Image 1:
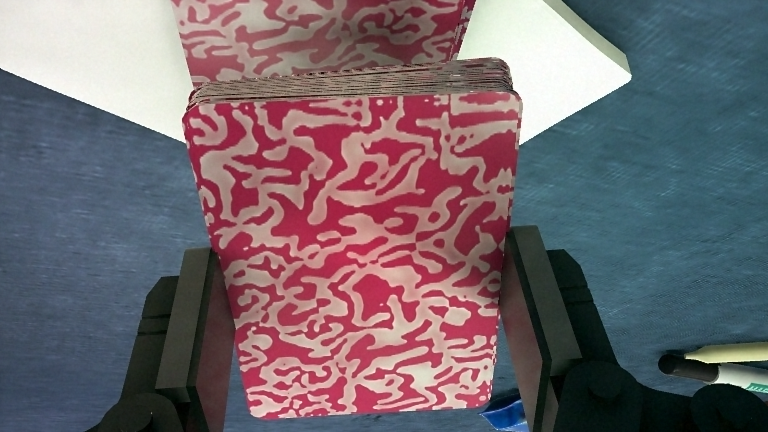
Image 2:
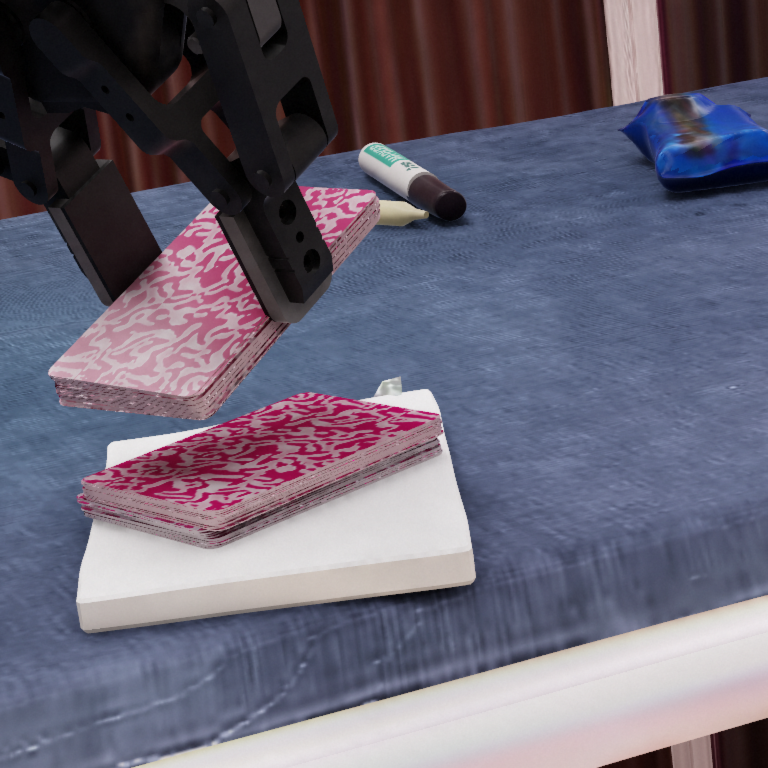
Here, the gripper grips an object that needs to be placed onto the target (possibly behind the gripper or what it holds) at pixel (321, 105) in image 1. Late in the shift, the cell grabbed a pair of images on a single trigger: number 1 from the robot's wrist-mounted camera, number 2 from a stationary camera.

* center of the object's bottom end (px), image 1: (367,249)
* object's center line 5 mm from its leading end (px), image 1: (367,265)
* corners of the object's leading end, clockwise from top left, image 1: (186,80), (511,54), (495,370), (264,388)
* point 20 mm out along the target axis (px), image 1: (324,178)
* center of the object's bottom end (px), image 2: (222,310)
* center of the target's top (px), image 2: (263,445)
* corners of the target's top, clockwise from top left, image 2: (74,477), (304,391), (447,414), (215,508)
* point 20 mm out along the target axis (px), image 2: (254,376)
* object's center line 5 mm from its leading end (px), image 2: (215,296)
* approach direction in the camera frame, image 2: [0.11, 0.96, 0.27]
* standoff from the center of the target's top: 38.1 mm
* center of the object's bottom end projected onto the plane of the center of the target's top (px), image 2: (240,442)
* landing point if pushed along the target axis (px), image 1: (358,102)
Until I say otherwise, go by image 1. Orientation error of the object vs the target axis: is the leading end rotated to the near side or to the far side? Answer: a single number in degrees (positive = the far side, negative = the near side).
25
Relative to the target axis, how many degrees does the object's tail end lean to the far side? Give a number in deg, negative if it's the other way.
-25
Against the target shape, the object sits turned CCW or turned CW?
CCW
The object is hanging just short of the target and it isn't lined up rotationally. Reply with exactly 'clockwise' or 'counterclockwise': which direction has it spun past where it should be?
counterclockwise
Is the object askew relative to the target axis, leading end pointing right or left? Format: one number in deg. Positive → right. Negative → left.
1
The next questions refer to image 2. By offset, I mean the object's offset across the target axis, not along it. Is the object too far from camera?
Yes
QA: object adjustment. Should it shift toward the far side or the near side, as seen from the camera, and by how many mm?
Near side, 6.0 mm
